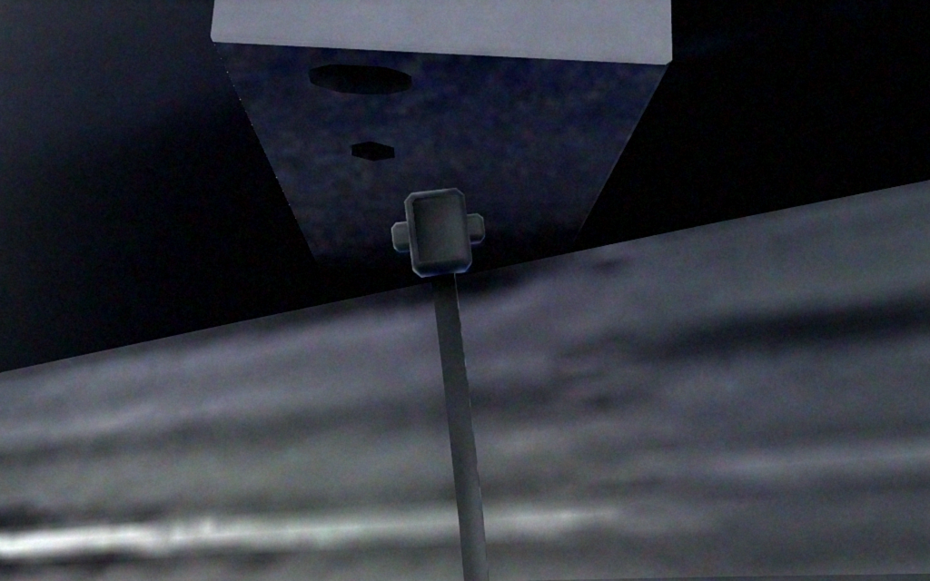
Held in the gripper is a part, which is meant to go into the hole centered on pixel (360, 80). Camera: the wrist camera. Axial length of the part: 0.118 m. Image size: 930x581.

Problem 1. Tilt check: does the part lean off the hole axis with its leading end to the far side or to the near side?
near side
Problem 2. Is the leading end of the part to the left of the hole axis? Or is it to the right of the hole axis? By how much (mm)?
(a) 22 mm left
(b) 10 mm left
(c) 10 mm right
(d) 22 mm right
c
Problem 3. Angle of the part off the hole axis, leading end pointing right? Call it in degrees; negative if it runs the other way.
-7
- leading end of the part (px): [434, 192]
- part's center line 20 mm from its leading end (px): [445, 360]
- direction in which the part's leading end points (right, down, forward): [-0.07, -0.99, 0.11]
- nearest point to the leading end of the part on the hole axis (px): [352, 189]
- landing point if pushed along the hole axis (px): [439, 83]
